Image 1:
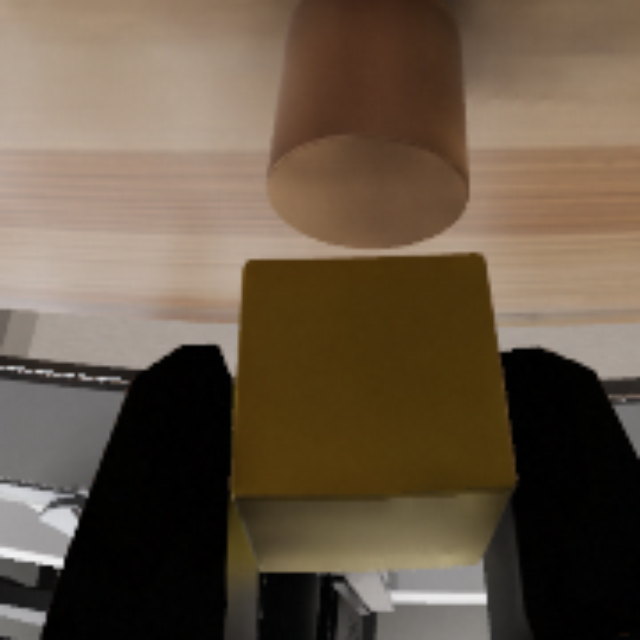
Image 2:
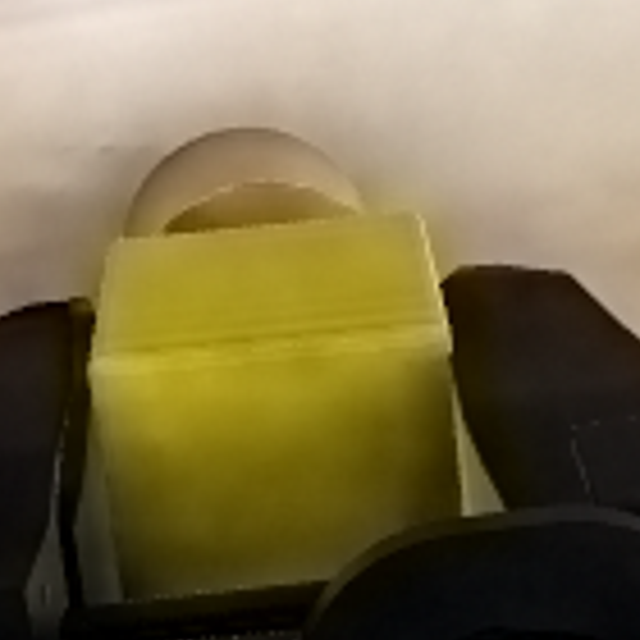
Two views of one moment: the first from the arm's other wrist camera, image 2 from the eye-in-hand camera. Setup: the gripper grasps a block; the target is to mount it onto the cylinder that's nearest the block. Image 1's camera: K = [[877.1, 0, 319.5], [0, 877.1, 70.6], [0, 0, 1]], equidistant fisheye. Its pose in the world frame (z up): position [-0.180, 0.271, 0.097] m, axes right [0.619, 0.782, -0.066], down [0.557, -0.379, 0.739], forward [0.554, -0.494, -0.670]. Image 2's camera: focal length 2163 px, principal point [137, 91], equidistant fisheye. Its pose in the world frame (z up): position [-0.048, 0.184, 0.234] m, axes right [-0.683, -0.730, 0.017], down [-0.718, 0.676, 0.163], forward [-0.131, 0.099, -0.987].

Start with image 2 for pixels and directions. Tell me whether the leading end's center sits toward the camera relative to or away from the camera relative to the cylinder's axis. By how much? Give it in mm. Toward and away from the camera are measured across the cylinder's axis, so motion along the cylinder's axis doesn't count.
toward, 0.1 mm
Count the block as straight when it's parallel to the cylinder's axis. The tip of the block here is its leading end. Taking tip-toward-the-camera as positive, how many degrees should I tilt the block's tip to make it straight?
-5 degrees
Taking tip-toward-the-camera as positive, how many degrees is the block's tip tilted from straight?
5 degrees
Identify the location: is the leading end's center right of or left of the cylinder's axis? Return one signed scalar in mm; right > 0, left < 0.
-0.2
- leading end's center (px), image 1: [363, 320]
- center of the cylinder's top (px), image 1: [367, 199]
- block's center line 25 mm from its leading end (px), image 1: [370, 508]
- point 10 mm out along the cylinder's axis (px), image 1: [364, 263]
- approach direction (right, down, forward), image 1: [0.07, -0.74, 0.67]
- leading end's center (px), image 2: [279, 375]
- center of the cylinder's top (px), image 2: [266, 322]
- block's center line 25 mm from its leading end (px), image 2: [285, 498]
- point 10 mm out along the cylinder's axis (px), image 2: [274, 350]
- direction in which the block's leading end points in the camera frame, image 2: [0.04, -0.26, 0.96]
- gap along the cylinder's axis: 18.3 mm
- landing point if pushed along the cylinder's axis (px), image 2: [264, 321]
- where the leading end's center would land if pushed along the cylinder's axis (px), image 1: [368, 199]
